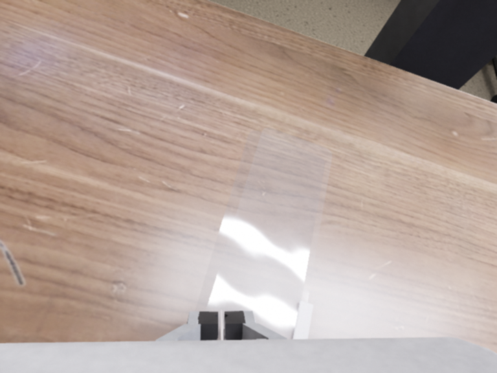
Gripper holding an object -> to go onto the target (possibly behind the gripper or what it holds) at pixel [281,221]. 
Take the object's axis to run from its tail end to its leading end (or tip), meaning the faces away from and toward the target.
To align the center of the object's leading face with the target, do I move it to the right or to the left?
Right
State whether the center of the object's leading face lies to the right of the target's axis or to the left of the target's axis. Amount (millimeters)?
15.7 mm left
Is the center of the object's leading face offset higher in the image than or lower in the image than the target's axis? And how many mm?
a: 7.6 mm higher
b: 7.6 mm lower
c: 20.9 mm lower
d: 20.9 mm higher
c
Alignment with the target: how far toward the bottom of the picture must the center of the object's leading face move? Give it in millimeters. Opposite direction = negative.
-20.9
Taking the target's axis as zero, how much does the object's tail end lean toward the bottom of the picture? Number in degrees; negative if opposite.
6
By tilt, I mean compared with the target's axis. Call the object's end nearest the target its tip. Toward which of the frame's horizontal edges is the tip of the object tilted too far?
Toward the top edge
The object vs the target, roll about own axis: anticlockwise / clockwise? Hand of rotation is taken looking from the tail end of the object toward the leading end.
Anticlockwise
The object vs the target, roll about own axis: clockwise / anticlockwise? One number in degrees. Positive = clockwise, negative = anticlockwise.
-2
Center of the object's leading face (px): (265, 243)
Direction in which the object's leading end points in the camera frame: [-0.30, 0.35, 0.89]
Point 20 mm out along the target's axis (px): (290, 210)
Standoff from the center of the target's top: 13.3 mm
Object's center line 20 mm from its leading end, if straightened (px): (274, 233)
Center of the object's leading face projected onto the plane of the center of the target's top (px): (259, 249)
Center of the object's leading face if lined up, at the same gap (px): (287, 214)
